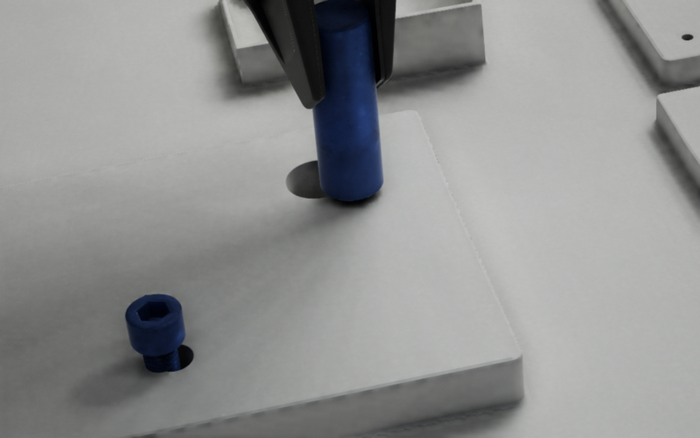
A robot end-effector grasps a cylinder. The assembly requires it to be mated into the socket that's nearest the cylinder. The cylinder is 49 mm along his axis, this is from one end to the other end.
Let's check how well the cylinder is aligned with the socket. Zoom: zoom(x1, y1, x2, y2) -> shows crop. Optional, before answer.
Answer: zoom(160, 0, 490, 330)
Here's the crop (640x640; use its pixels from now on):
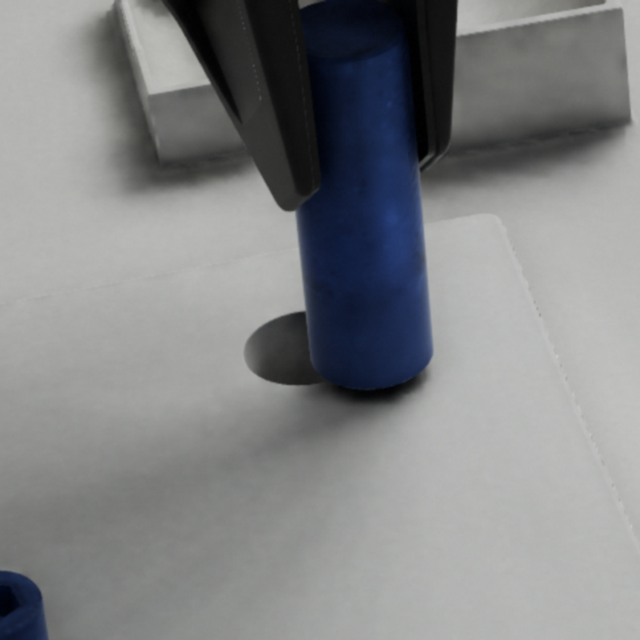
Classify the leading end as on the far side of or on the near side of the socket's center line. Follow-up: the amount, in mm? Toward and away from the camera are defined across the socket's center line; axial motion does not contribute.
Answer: near side, 7 mm
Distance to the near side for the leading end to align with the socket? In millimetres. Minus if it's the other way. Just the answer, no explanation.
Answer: -7
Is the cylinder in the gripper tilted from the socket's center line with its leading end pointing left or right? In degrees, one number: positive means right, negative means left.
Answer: -1.3
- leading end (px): [372, 356]
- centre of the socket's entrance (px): [306, 346]
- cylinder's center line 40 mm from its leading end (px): [347, 90]
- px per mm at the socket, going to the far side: 4.3
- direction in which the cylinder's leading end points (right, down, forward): [0.08, 0.80, 0.60]
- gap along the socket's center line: 2 mm
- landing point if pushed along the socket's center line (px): [373, 368]
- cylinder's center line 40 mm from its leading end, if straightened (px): [339, 90]
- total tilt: 1.3°
